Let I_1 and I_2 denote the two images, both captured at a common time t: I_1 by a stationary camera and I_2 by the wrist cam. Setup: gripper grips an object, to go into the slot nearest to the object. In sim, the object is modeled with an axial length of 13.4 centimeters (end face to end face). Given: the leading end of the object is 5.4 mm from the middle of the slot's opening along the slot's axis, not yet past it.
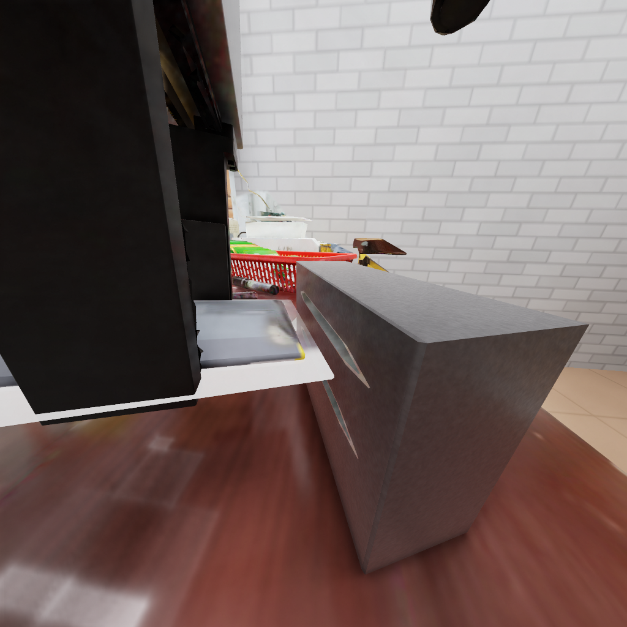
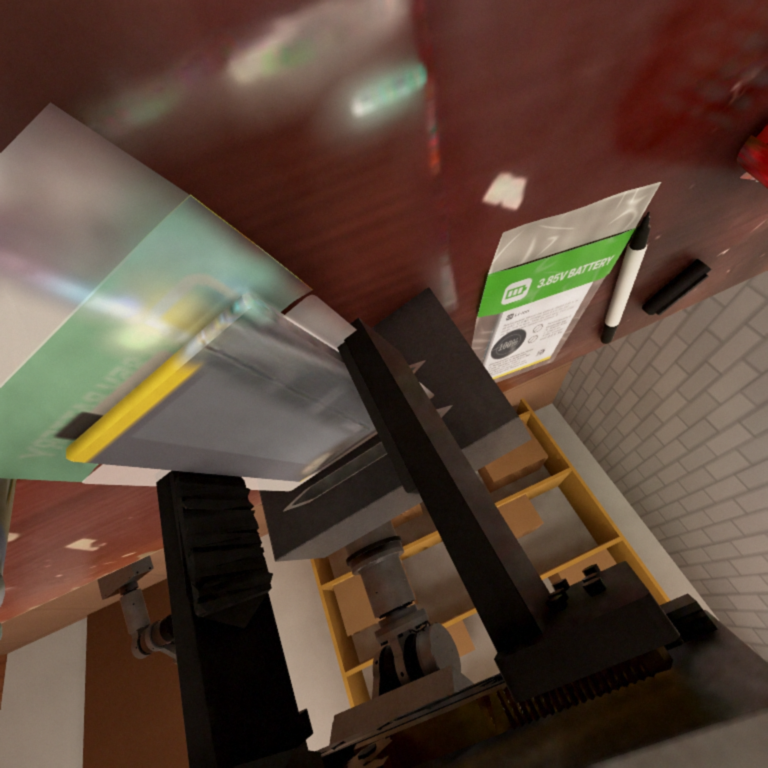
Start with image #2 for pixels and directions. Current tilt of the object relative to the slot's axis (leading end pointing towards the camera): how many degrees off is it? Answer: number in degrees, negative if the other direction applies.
0
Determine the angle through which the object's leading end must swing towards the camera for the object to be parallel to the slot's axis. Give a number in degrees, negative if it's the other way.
0
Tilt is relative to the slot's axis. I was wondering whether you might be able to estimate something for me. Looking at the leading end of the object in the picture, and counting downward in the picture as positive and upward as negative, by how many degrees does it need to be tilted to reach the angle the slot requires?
+3°
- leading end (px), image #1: (305, 323)
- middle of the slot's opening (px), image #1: (318, 316)
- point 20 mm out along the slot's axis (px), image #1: (275, 319)
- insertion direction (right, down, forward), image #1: [0.97, -0.06, 0.23]
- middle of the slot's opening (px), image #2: (362, 461)
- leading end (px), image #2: (360, 445)
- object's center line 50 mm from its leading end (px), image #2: (280, 424)
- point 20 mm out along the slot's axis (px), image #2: (338, 452)
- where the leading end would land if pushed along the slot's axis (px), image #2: (366, 448)
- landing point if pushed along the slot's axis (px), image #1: (316, 322)
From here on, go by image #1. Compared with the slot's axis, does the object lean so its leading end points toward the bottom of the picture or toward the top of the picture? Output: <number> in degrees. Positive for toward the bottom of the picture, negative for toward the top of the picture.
1
